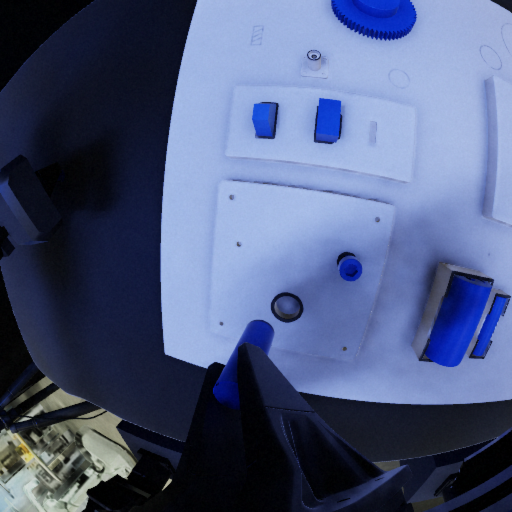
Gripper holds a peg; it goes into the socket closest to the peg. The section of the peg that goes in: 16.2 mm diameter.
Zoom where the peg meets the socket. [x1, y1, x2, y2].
[200, 270, 350, 420]
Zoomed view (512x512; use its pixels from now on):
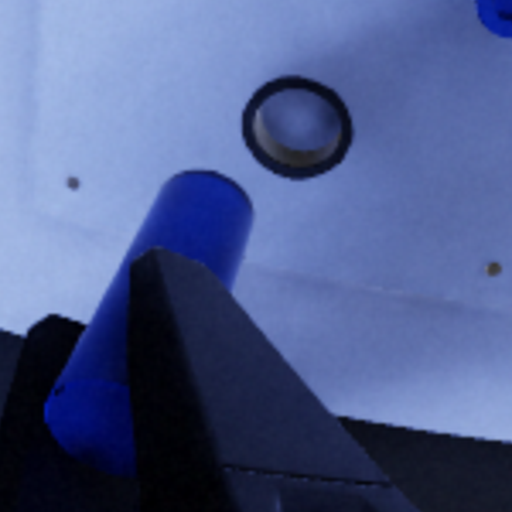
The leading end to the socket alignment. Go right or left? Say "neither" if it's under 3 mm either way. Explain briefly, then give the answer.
Leading end at (205,211), socket at (297,129)
Gap along the axis ≈ 34.3 mm
Pushed straight in, it lands at (245,123)
Its miss has a component of 51.0 px left
Scale that way ≈ 5.13 px/mm
Offset = 51.0 / 5.13 = 9.9 mm
Final answer: Right
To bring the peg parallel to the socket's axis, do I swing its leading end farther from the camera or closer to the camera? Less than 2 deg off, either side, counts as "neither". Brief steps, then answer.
If it were straight, the peg would be seen about 33° from end-on
It's seen about 34° from end-on
Its tail end leans 34 - 33 = 1° farther from the camera, so its leading end points closer to the camera
Final answer: neither
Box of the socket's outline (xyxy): [254, 89, 341, 168]
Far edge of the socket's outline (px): (282,166)
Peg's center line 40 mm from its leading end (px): (133,377)
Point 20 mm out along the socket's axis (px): (282,178)
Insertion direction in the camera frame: [0.24, -0.23, 0.94]
